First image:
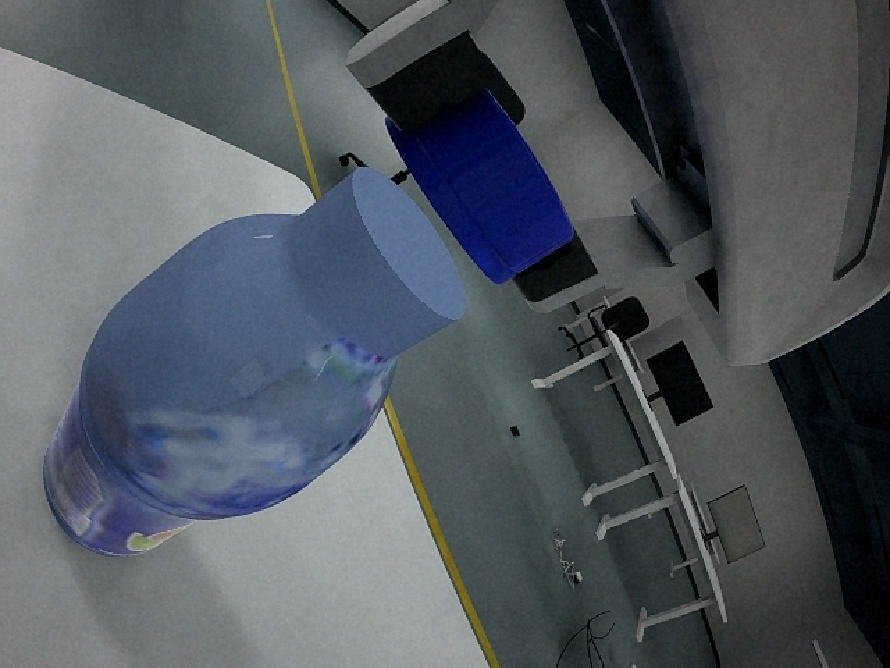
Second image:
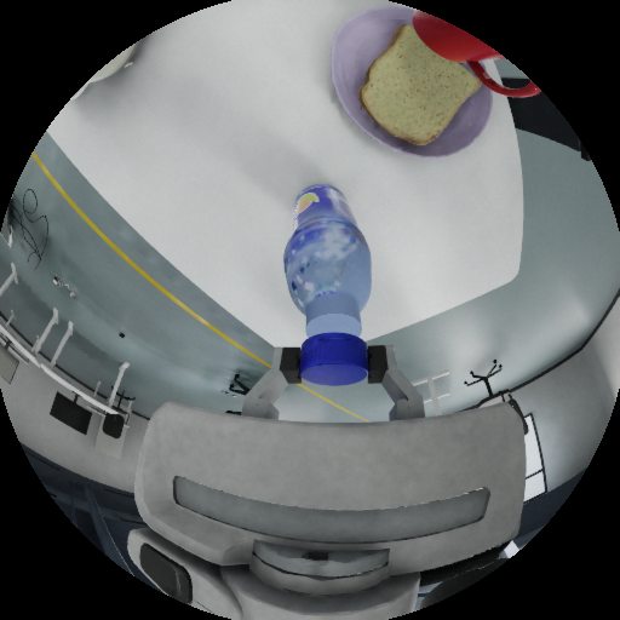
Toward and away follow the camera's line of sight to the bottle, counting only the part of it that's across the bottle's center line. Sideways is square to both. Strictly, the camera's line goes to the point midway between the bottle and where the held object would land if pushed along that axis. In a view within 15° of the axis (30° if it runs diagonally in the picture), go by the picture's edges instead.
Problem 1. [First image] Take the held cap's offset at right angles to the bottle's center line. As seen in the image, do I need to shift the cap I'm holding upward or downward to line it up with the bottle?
downward
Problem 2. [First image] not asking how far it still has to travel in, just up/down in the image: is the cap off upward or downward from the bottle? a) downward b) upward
b
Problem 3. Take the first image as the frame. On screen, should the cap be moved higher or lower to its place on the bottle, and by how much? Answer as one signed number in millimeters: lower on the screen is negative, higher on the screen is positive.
-3.1 mm
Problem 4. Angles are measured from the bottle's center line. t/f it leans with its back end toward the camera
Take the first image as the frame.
false
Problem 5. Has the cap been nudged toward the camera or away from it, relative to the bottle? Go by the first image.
Away from it
